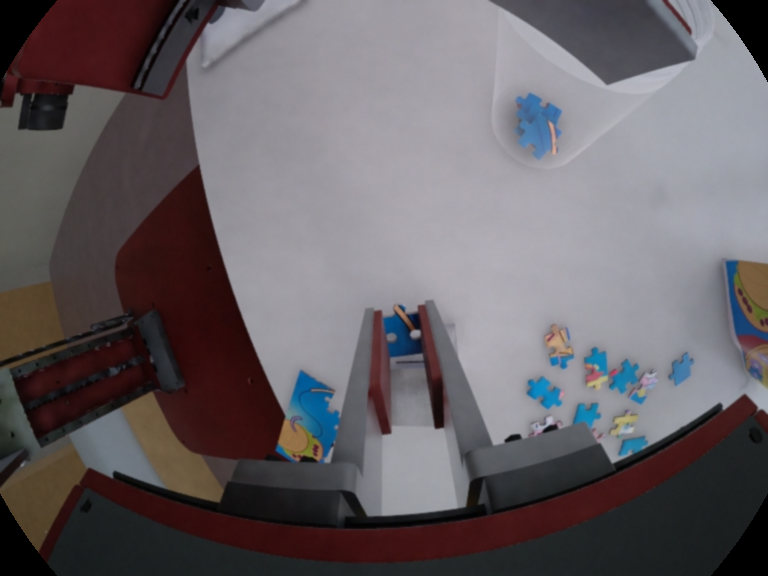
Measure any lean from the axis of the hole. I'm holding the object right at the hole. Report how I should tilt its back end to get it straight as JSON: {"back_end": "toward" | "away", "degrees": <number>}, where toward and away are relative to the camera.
{"back_end": "away", "degrees": 20}
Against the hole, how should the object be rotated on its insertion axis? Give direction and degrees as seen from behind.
Clockwise 15°
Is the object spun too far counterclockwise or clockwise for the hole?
Counterclockwise
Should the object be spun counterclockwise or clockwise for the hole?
Clockwise
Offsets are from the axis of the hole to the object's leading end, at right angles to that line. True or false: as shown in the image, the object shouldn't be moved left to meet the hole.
True
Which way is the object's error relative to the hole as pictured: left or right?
Left
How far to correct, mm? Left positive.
-2.3 mm
